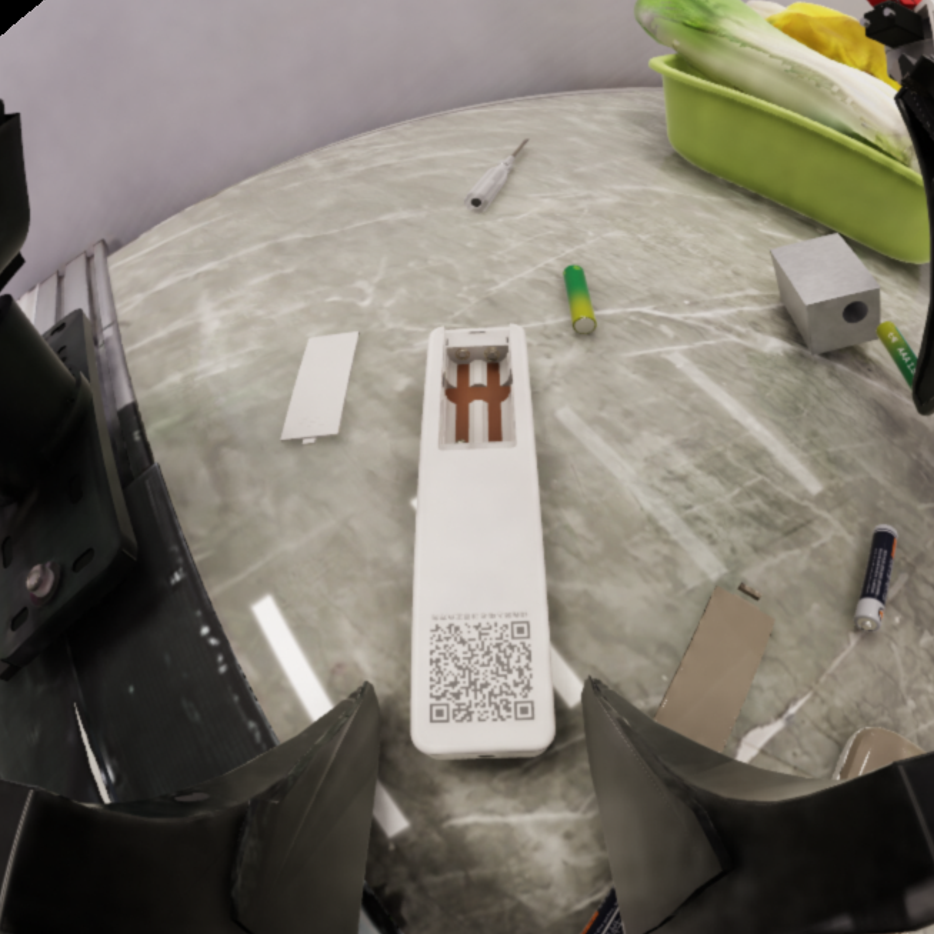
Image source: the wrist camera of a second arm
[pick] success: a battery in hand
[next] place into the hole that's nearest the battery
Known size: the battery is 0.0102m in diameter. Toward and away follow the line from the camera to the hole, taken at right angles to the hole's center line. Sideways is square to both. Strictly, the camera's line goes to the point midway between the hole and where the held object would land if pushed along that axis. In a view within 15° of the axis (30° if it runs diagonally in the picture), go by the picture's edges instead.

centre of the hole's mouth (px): (855, 312)
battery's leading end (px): (885, 329)
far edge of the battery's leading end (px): (889, 335)
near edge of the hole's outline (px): (849, 303)
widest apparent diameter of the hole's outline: 27 px
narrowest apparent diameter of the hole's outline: 20 px
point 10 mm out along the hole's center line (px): (864, 326)
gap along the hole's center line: 18.5 mm
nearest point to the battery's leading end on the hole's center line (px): (872, 339)
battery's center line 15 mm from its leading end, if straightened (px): (900, 353)
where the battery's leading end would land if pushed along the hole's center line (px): (867, 302)

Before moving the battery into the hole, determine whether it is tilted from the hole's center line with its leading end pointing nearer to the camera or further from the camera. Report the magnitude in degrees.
0°

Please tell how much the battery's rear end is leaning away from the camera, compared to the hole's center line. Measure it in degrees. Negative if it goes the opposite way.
0

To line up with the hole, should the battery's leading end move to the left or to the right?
left

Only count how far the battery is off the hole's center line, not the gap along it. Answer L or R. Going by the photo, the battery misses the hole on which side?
R
